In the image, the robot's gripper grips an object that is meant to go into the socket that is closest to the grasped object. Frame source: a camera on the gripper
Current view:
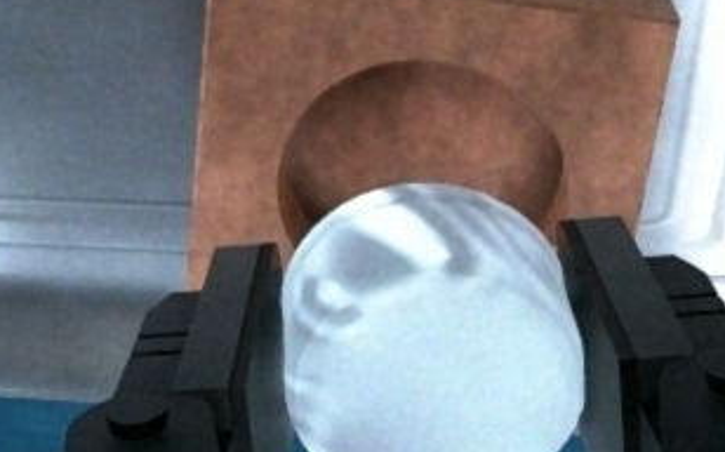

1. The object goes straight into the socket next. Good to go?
Not yet. Swing the object's tail end 4 deg left, pivoting on its leading end. Shift the object 3.4 mm toward the camera. Then slide it straight in.
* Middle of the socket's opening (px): x=421, y=194
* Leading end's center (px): x=423, y=303
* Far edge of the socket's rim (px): x=416, y=319
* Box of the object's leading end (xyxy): [281, 179, 566, 418]
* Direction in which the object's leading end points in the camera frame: [0.02, -0.38, 0.92]
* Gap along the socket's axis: 19.9 mm
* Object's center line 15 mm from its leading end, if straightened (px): x=420, y=382
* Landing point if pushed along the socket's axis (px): x=426, y=218
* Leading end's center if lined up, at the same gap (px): x=418, y=277
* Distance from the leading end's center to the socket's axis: 3.5 mm
